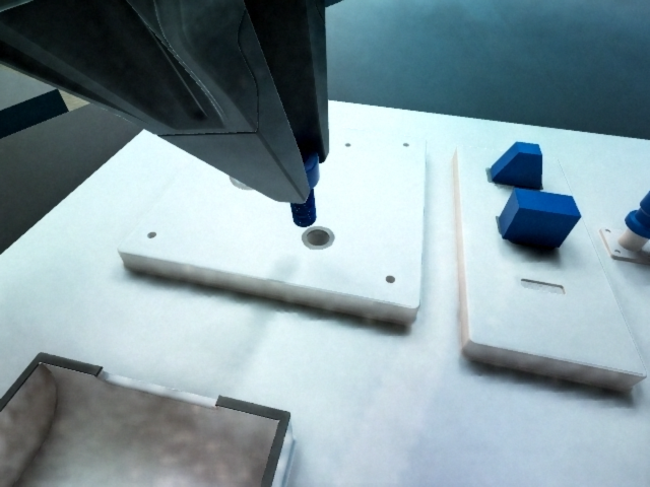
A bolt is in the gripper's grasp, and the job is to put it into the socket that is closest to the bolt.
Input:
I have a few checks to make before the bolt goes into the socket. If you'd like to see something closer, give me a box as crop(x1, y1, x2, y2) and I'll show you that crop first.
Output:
crop(240, 170, 360, 290)
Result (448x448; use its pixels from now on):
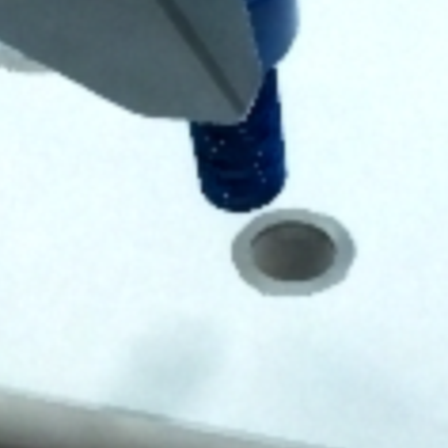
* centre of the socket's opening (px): (292, 251)
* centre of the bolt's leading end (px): (243, 178)
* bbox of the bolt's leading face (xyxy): [199, 143, 287, 214]
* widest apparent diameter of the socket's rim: 86 px
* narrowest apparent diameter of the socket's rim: 60 px
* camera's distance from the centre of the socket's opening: 13.8 cm
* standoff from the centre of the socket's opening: 14 mm
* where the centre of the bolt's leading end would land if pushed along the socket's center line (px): (245, 280)
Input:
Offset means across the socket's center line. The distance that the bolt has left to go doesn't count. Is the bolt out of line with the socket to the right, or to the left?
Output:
left
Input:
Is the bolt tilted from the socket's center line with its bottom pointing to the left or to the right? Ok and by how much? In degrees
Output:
4° right
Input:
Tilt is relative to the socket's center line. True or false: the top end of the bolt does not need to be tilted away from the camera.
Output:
False
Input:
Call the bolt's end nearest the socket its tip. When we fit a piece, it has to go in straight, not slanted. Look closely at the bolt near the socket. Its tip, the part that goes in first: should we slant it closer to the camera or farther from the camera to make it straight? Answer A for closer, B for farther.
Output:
A
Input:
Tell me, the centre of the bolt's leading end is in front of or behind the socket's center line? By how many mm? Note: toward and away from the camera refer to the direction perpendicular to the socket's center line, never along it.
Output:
4 mm in front
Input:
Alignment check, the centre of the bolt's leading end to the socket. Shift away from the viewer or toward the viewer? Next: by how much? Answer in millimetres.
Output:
4 mm away
